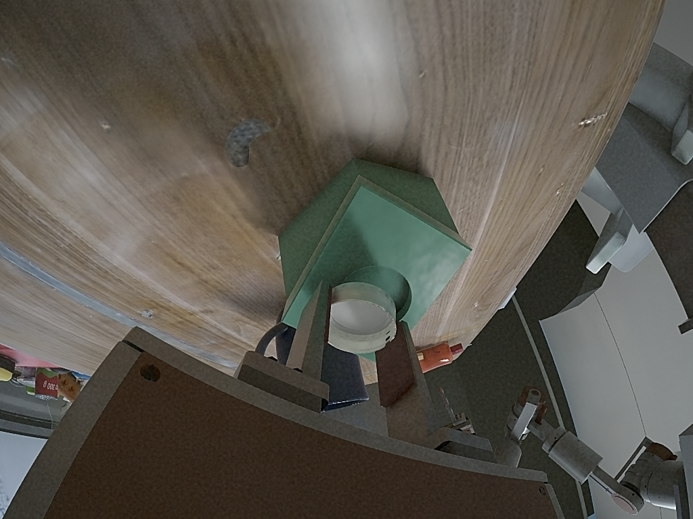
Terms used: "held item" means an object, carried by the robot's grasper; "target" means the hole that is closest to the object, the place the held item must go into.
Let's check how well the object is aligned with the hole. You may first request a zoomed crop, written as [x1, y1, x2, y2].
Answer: [270, 200, 470, 400]
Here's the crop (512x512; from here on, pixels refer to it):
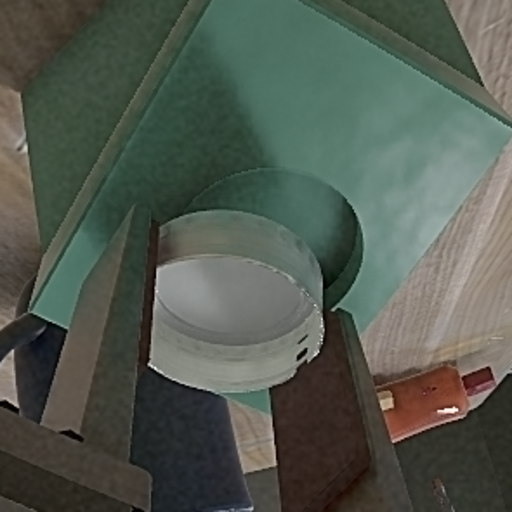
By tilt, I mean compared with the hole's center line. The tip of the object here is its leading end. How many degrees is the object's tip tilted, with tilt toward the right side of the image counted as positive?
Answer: 8°
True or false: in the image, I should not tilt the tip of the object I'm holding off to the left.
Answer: False
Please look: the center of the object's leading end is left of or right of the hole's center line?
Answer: left
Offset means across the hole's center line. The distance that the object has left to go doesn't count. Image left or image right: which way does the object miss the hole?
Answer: Image left
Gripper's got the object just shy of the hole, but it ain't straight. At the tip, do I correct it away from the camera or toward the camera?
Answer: Away
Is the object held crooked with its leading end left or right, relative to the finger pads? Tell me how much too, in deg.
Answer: 0°
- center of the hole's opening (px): (267, 255)
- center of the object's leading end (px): (227, 280)
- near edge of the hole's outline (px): (259, 168)
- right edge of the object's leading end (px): (322, 279)
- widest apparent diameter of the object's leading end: 188 px
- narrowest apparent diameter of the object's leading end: 133 px
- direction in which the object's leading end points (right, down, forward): [0.12, -0.59, 0.80]
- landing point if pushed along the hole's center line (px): (226, 257)
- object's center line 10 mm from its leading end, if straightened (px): (229, 308)
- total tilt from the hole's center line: 14°
